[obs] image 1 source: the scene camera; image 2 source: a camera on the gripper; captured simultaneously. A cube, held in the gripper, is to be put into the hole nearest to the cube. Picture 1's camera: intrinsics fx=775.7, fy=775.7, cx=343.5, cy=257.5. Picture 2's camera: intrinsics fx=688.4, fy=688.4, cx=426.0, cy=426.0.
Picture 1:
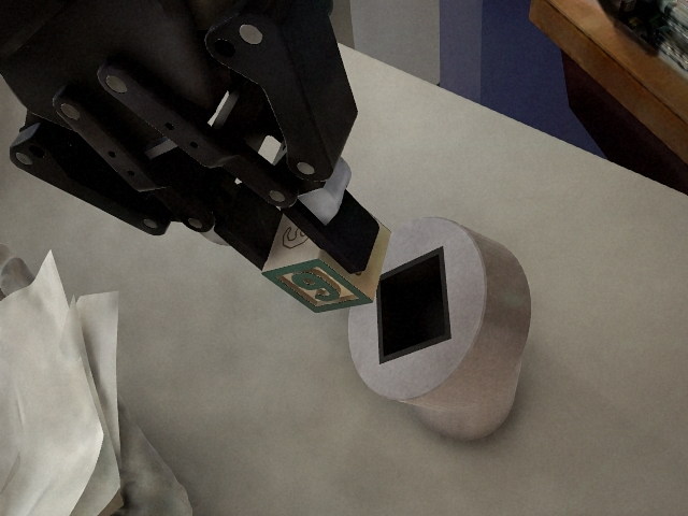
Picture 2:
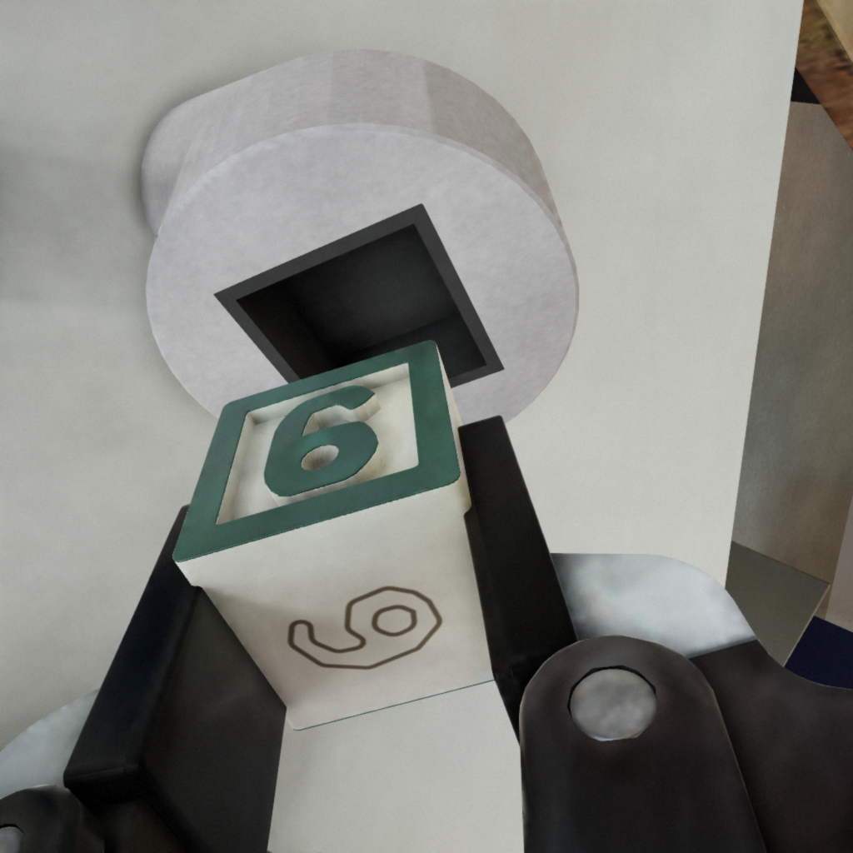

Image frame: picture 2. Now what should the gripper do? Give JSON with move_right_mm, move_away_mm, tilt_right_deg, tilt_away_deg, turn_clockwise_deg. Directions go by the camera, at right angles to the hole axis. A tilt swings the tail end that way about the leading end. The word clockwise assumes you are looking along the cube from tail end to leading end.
{"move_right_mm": 0.6, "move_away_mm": 4.5, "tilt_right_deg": 0, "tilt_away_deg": 15, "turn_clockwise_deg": -8}
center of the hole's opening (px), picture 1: [410, 305]
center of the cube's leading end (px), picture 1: [353, 273]
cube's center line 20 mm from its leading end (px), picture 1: [318, 245]
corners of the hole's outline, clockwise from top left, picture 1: [379, 280], [438, 253], [445, 334], [383, 356]
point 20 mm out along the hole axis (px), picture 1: [374, 293]
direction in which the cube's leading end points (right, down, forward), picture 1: [0.64, 0.52, 0.57]
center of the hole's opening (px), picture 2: [368, 334]
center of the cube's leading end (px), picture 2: [365, 458]
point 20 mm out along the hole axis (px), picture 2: [368, 416]
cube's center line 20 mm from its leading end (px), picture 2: [365, 556]
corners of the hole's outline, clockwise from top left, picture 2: [234, 299], [413, 223], [487, 365], [333, 419]
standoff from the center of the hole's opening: 32 mm
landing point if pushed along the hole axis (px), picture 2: [365, 314]
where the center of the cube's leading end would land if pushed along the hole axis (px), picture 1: [412, 294]
